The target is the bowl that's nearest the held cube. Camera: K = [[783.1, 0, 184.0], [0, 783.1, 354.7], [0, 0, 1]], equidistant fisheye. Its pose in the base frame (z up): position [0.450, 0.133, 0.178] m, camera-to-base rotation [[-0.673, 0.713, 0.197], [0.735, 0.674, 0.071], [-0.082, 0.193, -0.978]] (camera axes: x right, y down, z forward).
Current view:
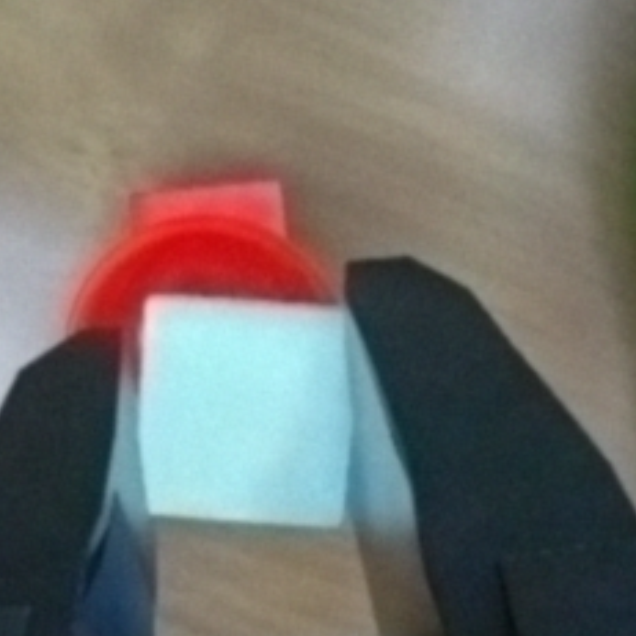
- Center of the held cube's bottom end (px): (247, 389)
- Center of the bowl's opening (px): (205, 361)
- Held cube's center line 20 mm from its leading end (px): (246, 411)
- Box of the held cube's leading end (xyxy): [156, 294, 339, 481]
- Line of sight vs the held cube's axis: 7°
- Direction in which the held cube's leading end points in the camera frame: [0.08, -0.08, 0.99]

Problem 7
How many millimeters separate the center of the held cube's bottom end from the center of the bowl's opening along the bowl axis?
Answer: Unclear when looking along the axis: about 20 to 34 mm. A side view would settle it.
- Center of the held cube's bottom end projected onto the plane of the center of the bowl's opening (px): (247, 357)

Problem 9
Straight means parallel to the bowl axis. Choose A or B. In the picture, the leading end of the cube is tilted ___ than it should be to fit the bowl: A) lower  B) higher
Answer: A

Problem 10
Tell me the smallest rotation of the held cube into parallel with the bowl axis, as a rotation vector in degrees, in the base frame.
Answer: [-5, 5, 0]

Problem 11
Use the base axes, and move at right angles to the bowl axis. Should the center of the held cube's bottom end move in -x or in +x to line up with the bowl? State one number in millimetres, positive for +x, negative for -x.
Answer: 5.1

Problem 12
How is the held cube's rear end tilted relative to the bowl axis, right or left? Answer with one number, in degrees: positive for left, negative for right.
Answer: 0

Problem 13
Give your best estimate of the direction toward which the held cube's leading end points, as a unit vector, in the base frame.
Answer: [0.08, 0.08, -0.99]

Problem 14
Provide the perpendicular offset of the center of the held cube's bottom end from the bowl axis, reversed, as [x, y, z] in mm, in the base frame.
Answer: [5.1, -4.5, 0.0]

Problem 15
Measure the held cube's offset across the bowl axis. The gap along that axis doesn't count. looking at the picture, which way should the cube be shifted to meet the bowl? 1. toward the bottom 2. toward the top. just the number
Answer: 1

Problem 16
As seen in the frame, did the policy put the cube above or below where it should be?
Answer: Above
